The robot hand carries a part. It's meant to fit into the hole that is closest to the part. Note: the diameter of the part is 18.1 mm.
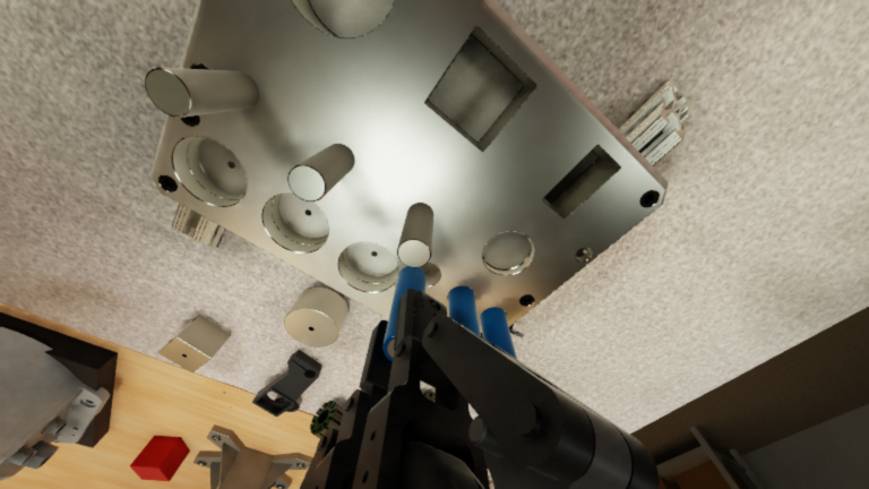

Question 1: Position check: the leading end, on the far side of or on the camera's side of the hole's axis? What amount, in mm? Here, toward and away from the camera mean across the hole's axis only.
1.2 mm to the far side

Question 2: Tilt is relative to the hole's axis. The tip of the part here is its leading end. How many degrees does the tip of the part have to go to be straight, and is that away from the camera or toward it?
6°, toward the camera

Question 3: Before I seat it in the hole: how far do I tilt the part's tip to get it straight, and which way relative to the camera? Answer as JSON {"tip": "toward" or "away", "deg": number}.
{"tip": "toward", "deg": 6}

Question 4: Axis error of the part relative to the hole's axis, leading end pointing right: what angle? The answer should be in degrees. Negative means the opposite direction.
-1

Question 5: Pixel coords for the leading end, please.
(412, 277)

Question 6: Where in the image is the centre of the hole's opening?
(426, 274)

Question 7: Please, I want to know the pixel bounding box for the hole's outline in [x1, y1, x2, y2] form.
[412, 263, 440, 286]

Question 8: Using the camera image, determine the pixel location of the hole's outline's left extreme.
(412, 273)

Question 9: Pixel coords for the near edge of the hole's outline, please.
(428, 263)

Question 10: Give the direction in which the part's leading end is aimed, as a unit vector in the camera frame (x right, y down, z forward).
[0.00, -0.40, 0.92]

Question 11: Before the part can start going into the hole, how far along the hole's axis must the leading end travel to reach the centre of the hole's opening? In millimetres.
3.1 mm

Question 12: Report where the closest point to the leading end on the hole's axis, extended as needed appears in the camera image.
(426, 277)

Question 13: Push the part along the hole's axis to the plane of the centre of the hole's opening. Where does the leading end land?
(412, 274)

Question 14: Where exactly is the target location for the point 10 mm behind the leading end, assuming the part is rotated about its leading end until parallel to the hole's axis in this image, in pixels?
(410, 287)

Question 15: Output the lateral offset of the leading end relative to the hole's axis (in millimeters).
9.2

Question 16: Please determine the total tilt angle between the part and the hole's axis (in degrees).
6
